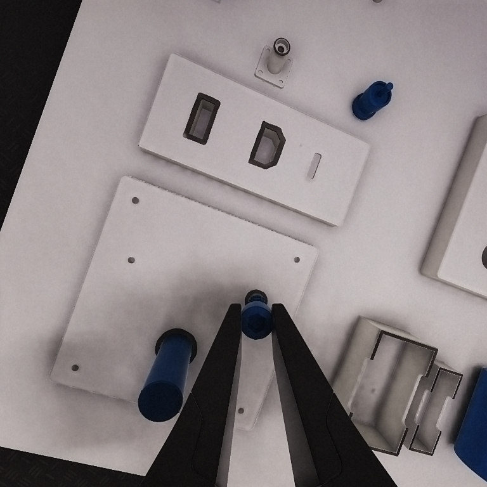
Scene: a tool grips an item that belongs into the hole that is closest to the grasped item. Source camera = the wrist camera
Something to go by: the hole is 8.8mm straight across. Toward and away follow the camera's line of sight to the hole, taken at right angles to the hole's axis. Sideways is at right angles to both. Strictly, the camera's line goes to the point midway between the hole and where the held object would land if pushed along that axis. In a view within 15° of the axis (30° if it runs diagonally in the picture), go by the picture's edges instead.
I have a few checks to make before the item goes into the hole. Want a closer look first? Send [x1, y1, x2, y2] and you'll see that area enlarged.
[210, 260, 310, 360]
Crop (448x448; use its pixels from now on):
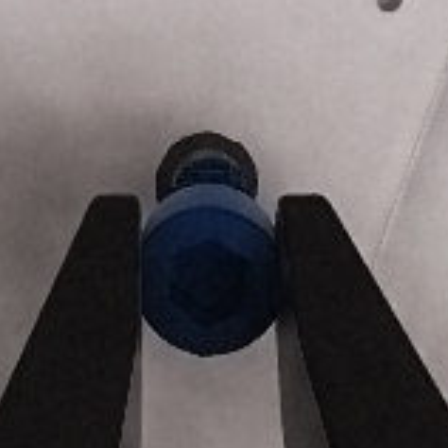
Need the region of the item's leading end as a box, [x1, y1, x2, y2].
[173, 156, 249, 231]
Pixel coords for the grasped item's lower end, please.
[211, 193]
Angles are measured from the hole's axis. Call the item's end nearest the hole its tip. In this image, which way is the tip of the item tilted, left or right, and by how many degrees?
Right, 8 degrees
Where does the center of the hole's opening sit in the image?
[207, 184]
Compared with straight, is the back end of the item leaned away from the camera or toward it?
Toward the camera
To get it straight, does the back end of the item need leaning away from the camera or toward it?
Away from the camera
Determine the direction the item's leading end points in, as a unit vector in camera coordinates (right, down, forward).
[0.06, -0.02, 1.00]
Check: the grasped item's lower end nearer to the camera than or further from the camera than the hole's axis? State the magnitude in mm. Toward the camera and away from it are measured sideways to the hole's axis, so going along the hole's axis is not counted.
Nearer, 3.5 mm
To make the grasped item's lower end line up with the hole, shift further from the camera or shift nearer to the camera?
Further
